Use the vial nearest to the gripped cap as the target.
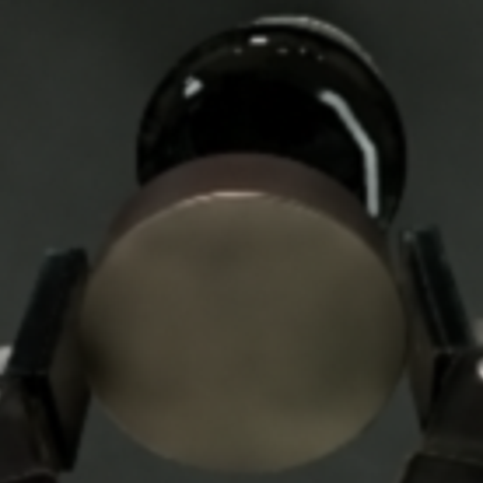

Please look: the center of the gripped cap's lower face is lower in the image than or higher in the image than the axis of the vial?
lower
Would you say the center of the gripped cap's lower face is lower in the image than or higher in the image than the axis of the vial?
lower
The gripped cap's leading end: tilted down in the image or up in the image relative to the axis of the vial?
up
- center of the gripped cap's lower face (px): [244, 293]
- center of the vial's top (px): [260, 186]
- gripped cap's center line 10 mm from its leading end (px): [242, 322]
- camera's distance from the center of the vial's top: 18.4 cm
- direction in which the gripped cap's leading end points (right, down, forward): [0.03, -0.37, 0.93]
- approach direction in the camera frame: [0.11, -0.18, 0.98]
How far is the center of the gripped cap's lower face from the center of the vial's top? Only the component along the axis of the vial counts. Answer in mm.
Hard to tell from nearly end-on: probably 14 to 34 mm. A look from the side would help.
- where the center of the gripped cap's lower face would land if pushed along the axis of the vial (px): [256, 254]
